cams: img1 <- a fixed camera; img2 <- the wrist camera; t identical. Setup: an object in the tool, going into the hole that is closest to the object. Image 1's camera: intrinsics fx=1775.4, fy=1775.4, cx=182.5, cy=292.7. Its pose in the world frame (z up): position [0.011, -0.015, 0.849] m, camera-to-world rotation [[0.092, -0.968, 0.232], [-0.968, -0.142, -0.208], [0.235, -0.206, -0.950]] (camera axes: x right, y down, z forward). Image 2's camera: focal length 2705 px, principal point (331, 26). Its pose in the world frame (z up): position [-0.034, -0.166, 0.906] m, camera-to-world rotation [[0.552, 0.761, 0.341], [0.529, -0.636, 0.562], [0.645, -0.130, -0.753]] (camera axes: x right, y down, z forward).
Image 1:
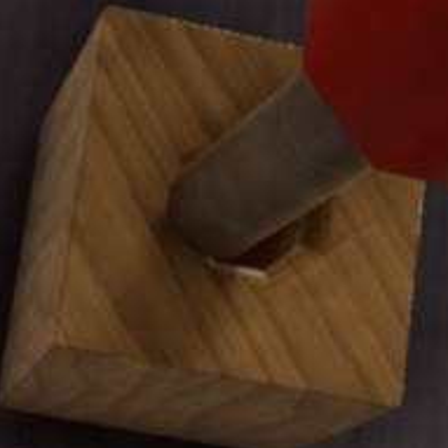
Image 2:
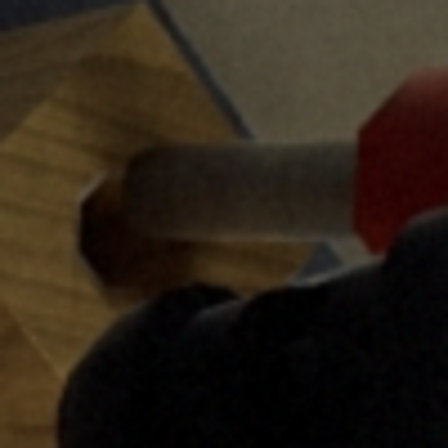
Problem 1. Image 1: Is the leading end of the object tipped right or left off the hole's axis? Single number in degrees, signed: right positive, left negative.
-6
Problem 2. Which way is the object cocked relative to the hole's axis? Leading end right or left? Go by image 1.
Left
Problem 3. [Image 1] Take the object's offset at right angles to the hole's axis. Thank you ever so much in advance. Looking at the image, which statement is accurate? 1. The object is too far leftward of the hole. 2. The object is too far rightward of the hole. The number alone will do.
1
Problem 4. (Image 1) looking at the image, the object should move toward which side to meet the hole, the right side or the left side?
the right side
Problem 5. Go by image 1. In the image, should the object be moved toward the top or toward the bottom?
Top
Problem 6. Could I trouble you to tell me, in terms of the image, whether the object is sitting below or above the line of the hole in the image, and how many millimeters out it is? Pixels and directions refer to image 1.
Below, 1 mm
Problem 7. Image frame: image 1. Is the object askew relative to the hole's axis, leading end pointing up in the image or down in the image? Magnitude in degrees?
0°
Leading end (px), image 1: (213, 210)
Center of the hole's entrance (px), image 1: (253, 205)
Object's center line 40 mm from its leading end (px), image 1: (432, 50)
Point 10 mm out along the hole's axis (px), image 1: (287, 173)
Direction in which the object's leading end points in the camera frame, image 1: [-0.33, 0.21, 0.92]
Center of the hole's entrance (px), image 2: (137, 230)
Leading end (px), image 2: (157, 191)
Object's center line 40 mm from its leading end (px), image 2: (438, 187)
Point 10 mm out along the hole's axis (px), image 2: (205, 221)
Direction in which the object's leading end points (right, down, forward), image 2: [-0.60, 0.06, 0.80]
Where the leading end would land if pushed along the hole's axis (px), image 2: (151, 192)
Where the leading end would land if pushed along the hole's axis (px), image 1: (210, 213)
